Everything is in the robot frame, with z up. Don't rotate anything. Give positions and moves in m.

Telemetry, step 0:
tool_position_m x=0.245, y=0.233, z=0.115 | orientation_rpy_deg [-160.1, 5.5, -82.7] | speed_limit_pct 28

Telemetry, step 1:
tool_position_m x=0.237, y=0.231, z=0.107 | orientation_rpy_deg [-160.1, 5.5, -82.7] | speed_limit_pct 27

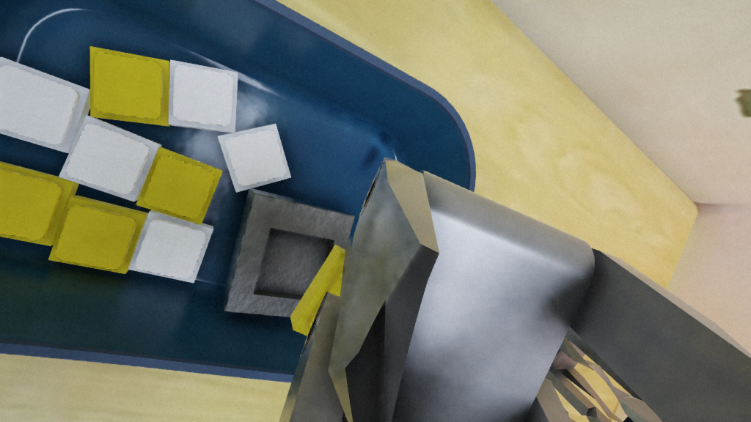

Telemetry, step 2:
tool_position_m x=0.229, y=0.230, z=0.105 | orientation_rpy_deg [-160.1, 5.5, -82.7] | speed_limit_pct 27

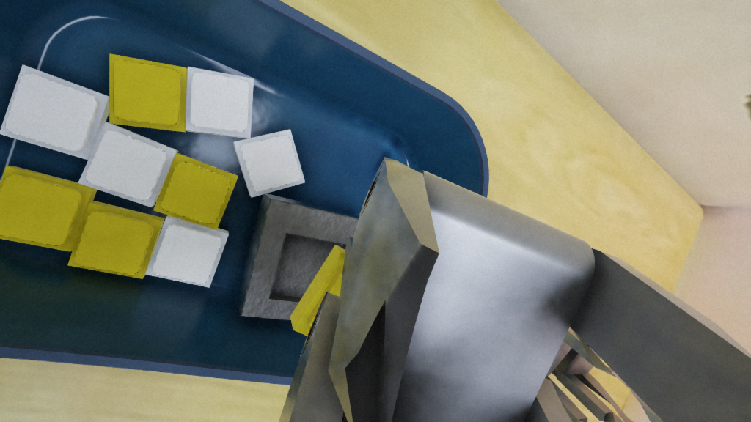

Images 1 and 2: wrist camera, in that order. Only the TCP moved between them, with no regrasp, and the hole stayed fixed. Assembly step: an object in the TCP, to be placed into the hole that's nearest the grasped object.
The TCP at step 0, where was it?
x=0.245, y=0.233, z=0.115
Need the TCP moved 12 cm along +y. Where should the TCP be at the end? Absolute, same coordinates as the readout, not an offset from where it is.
x=0.229, y=0.350, z=0.105
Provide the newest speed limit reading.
27%
